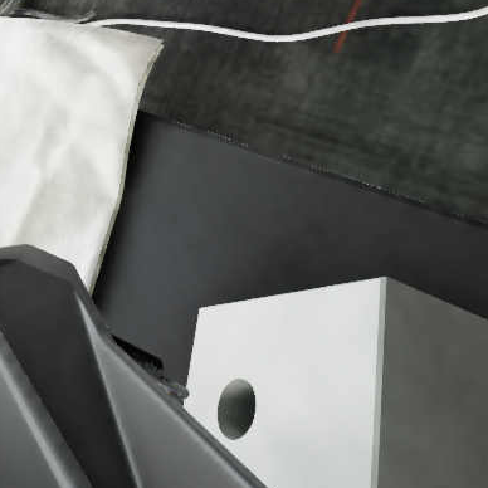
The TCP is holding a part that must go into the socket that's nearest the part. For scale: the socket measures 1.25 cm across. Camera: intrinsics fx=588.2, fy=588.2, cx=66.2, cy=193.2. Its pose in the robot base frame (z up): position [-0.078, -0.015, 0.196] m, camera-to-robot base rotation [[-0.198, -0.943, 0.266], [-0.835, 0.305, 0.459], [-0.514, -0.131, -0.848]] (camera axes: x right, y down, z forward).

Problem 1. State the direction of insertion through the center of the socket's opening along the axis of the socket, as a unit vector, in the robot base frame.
[-0.44, -0.51, -0.73]
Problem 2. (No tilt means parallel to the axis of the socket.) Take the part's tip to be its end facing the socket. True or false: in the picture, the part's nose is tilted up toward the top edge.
False
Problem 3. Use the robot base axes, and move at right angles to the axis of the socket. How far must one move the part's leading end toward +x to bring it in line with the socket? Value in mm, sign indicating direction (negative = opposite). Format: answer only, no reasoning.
+1
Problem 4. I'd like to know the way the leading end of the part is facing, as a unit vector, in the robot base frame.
[-0.55, -0.45, -0.70]
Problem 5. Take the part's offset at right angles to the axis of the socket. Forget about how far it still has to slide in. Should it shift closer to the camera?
No
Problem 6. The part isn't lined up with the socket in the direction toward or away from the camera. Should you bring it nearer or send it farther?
Farther
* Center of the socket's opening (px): (235, 408)
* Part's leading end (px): (188, 395)
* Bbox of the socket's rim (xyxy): [217, 378, 255, 439]
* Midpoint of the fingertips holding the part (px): (28, 279)
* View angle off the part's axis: 58°
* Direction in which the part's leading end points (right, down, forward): [0.85, 0.48, 0.24]
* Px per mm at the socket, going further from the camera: 3.1
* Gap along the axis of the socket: 13 mm
